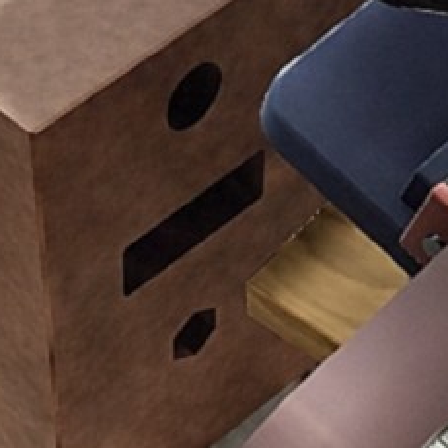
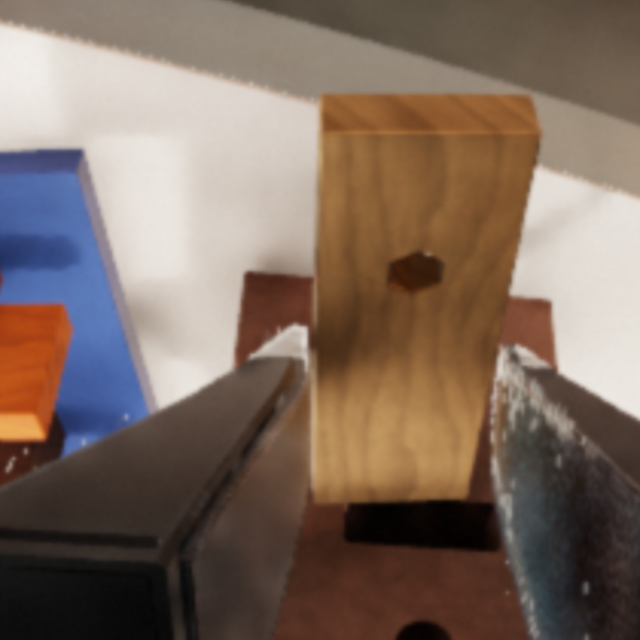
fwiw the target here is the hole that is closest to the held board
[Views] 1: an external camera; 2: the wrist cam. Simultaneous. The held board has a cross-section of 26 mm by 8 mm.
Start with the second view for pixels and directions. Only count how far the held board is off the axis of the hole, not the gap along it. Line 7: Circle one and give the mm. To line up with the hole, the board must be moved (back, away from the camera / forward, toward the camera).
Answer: Back, away from the camera, 3 mm

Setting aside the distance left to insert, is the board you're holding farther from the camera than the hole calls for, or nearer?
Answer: Nearer

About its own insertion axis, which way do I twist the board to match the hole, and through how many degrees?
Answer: Clockwise, through 5 degrees.

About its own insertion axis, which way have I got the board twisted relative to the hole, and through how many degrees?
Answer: Counterclockwise, through 5 degrees.

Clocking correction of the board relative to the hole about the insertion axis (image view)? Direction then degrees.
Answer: CW 5 deg

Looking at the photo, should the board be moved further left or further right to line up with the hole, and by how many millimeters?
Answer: Further right, 7 mm

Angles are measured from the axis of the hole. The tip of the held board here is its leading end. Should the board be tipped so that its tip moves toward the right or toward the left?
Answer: Its tip should move toward the left.

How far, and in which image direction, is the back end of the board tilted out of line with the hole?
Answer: 4° to the left
